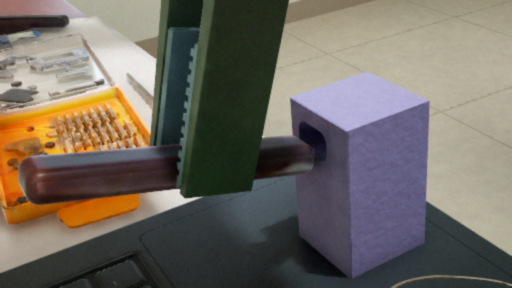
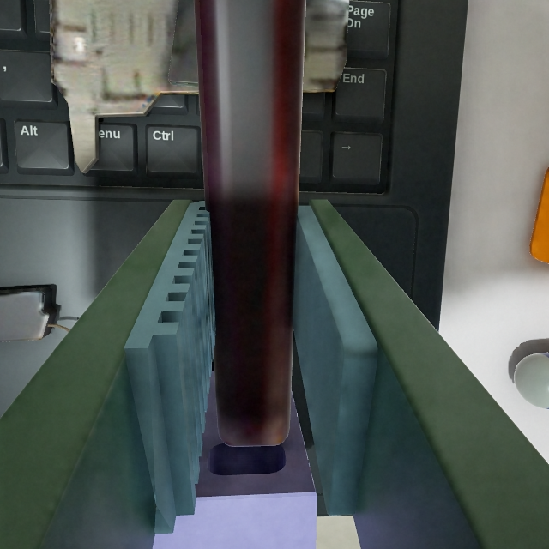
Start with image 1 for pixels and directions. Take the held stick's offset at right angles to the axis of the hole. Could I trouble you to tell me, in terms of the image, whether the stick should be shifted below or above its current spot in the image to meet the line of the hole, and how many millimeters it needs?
Above, 3.3 mm
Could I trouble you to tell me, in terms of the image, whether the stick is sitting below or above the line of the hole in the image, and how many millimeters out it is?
Below, 3.3 mm
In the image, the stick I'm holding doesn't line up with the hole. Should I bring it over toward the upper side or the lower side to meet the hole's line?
upper
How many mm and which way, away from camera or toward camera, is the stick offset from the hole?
4.3 mm away from the camera.
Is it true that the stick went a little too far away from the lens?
Yes
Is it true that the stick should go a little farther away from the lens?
No
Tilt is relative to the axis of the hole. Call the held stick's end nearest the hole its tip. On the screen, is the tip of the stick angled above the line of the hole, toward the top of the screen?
No
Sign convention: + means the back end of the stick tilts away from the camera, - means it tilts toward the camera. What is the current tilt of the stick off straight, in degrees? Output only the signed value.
-8
